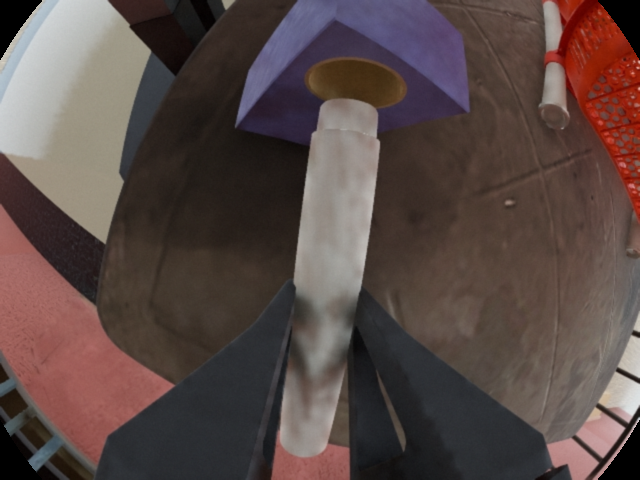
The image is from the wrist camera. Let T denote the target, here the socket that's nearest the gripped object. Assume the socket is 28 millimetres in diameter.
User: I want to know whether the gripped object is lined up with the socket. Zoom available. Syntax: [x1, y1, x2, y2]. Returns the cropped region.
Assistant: [100, 20, 470, 390]
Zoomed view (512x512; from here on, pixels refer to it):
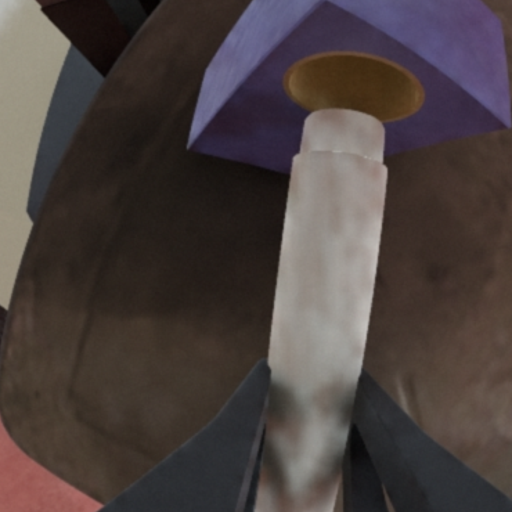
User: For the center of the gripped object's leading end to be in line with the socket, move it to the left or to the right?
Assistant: right
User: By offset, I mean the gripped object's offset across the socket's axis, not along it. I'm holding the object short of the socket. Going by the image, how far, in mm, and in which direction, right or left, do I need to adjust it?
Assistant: 1.1 mm, right
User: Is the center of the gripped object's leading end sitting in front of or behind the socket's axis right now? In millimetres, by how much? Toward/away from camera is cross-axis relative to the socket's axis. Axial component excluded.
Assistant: 9.0 mm behind
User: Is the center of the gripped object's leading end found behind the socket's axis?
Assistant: yes
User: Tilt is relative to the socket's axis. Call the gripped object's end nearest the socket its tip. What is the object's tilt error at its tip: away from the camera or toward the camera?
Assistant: The tip is off by 5° toward the camera.
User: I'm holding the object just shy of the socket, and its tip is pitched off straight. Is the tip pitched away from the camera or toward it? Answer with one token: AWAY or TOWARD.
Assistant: TOWARD
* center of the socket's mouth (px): x=353, y=92
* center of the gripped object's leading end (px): x=345, y=123
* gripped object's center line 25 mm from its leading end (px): x=333, y=224
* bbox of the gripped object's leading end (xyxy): [305, 107, 385, 136]
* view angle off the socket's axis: 59°
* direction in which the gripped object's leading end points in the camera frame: [0.12, -0.98, -0.17]
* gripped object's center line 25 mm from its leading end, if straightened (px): x=332, y=223
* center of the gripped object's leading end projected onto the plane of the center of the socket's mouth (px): x=346, y=110
